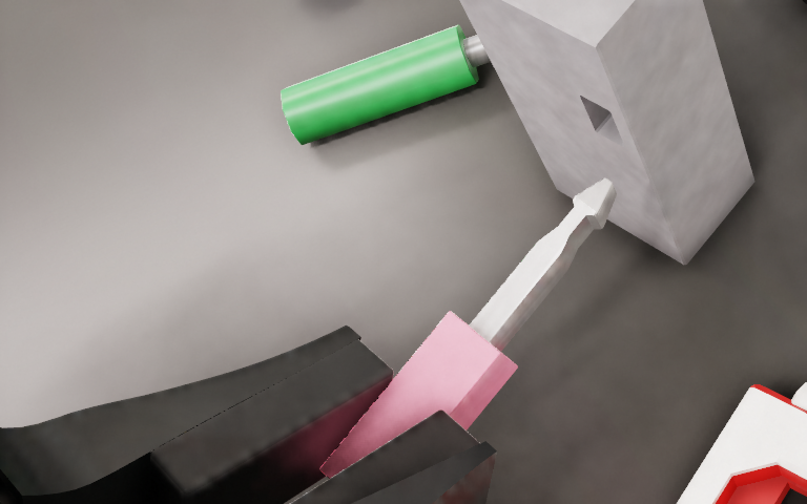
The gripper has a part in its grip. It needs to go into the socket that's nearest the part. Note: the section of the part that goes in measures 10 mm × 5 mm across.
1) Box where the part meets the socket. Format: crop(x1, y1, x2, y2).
crop(450, 40, 780, 370)
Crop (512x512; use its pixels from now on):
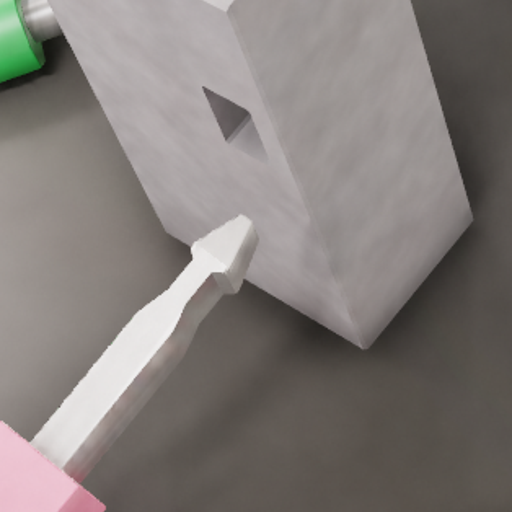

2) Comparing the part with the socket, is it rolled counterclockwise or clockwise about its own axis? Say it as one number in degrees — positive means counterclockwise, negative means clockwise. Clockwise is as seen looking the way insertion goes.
-15

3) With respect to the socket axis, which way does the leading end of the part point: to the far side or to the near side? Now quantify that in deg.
9° to the near side

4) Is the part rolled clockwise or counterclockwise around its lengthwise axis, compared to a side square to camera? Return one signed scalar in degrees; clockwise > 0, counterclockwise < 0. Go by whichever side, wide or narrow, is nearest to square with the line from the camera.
-16

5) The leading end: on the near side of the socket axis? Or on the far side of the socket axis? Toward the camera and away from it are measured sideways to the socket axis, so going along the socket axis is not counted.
near side

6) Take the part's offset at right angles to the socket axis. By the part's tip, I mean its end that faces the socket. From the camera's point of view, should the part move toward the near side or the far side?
Toward the far side.

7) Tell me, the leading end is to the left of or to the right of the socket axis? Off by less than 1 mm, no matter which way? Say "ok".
right

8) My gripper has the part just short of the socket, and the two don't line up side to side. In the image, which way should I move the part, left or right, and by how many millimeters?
Left, 8.5 mm

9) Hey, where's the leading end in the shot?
(250, 225)

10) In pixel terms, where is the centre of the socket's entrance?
(237, 127)

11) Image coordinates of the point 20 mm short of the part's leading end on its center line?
(139, 360)

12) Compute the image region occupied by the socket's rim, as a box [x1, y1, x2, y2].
[200, 85, 273, 168]

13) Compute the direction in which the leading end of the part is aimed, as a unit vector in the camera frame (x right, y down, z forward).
[0.64, -0.77, 0.01]

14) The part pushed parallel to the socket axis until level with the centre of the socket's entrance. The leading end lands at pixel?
(301, 165)

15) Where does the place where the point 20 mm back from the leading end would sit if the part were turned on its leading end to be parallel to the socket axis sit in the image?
(140, 356)
